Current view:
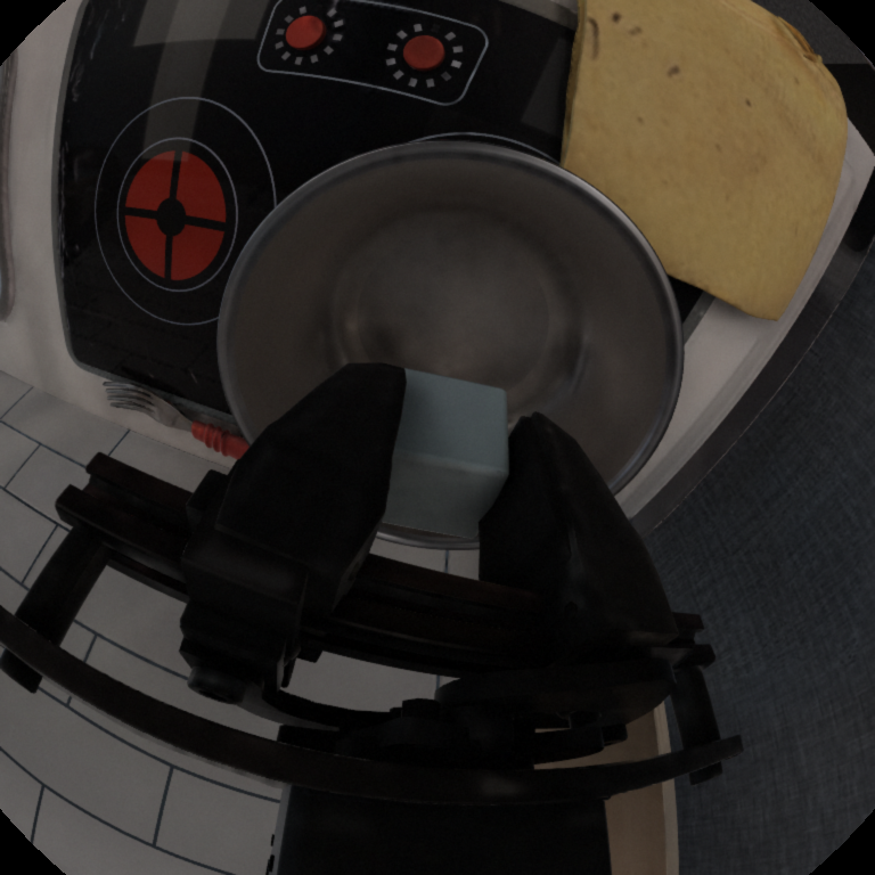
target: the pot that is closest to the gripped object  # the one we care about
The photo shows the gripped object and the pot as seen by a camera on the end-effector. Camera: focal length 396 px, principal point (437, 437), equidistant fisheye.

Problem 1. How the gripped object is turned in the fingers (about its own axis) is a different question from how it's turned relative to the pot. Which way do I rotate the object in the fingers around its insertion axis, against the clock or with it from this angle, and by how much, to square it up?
With the clock, 10°
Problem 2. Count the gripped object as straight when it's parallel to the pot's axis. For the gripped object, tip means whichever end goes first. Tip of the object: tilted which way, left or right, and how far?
2° to the right
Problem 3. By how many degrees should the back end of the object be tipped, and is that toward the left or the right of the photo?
2°, toward the right.
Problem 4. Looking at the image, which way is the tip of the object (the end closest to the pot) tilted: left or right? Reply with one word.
right
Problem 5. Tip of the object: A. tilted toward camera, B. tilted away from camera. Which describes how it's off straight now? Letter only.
A
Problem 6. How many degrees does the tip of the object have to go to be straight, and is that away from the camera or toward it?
6°, away from the camera
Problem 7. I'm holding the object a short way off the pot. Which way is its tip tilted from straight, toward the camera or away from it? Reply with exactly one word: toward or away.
toward
